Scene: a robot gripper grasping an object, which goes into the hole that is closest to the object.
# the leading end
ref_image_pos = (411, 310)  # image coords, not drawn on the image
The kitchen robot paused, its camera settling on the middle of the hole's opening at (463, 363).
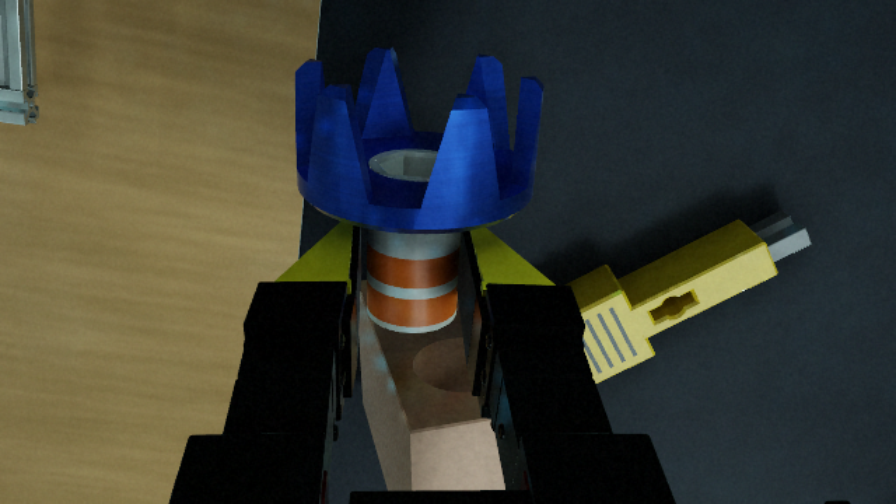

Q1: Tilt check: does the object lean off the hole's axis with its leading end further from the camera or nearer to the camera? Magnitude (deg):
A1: further, 1 degree

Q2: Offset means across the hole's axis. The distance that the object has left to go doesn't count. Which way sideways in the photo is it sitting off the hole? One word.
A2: left

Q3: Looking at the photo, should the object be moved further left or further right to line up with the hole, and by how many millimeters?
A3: Further right, 14 mm

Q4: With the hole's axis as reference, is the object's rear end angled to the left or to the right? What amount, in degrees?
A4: right, 3 degrees

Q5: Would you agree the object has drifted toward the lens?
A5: Yes

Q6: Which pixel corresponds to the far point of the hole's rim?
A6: (461, 337)

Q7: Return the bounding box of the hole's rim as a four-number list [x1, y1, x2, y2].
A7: [412, 337, 513, 392]

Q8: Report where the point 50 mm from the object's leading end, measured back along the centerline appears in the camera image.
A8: (418, 129)

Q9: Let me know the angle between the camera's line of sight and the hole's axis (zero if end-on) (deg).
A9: 58 degrees

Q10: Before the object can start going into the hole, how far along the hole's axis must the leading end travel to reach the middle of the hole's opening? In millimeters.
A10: 18 mm

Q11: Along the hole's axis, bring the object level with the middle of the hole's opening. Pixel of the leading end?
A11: (413, 367)
